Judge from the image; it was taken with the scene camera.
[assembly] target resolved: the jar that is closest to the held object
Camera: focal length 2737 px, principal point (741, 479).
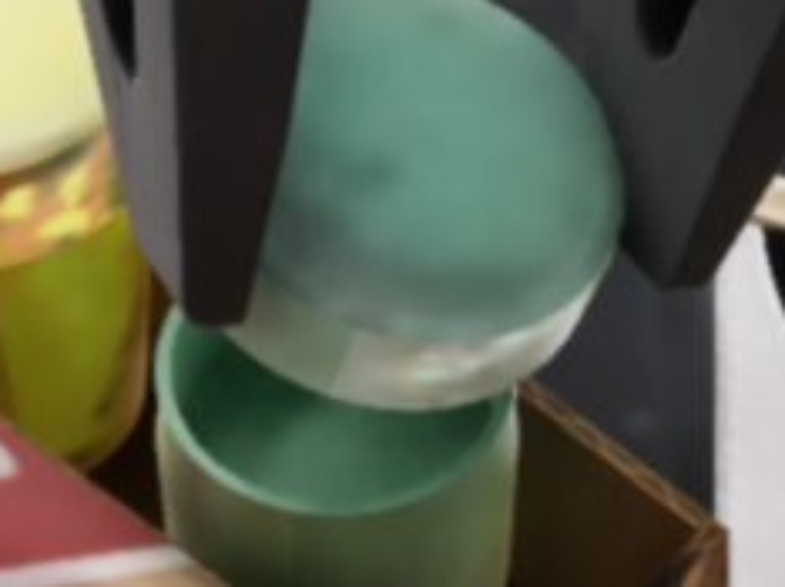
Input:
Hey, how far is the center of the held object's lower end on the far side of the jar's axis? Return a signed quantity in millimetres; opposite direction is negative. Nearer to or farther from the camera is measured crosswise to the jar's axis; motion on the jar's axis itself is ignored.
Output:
6.9
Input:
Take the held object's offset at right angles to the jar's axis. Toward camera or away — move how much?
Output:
6.9 mm toward the camera.
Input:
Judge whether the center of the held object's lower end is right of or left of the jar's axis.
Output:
Right
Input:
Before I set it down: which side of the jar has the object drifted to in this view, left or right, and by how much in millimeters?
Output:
Right, 3.1 millimeters
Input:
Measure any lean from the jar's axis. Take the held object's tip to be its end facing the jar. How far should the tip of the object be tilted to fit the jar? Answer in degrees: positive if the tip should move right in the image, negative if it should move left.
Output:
+13.3°
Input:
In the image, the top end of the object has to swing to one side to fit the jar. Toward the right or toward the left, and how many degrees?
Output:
Toward the left, 13.3°
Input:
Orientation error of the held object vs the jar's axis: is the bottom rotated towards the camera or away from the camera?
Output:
Away
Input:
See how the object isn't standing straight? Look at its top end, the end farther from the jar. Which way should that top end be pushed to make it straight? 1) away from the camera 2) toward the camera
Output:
1
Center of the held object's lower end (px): (380, 221)
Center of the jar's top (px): (337, 364)
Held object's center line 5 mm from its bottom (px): (397, 181)
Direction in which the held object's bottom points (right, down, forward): [-0.34, 0.47, 0.81]
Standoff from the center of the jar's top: 7.5 mm
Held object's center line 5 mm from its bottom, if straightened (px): (380, 176)
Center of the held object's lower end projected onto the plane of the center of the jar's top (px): (380, 285)
